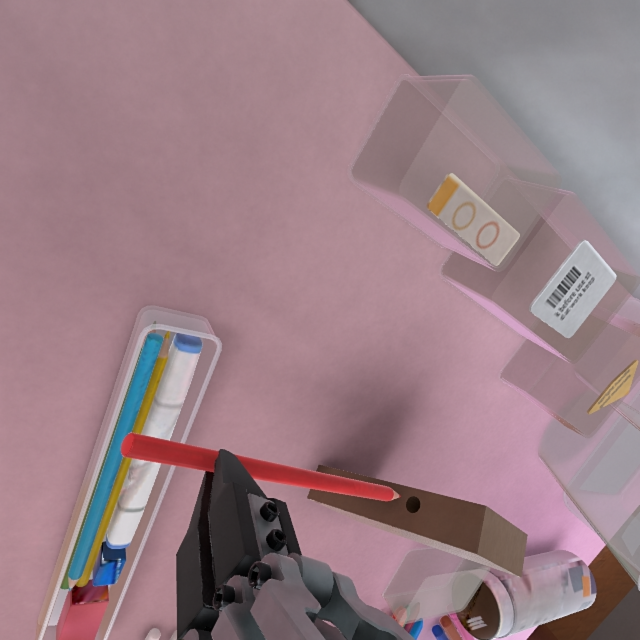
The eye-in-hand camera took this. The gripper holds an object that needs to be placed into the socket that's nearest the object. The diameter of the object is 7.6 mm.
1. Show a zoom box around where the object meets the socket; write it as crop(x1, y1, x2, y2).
crop(350, 420, 450, 520)
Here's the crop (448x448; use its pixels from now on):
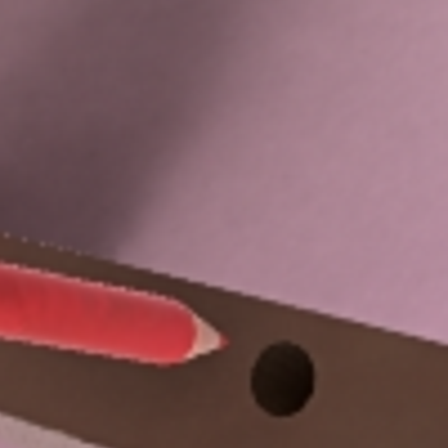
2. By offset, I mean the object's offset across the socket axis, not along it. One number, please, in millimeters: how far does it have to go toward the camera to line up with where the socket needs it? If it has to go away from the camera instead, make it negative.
+5.3 mm
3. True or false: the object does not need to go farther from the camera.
True
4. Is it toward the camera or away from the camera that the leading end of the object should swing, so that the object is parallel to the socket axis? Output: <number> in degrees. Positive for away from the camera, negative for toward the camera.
-5
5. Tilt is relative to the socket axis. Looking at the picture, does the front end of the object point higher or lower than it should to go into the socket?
higher
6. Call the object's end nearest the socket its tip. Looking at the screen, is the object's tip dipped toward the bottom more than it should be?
No
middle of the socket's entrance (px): (282, 379)
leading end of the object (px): (225, 342)
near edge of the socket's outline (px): (312, 395)
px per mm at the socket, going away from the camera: 7.2
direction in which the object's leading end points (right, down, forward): [0.63, 0.36, 0.69]
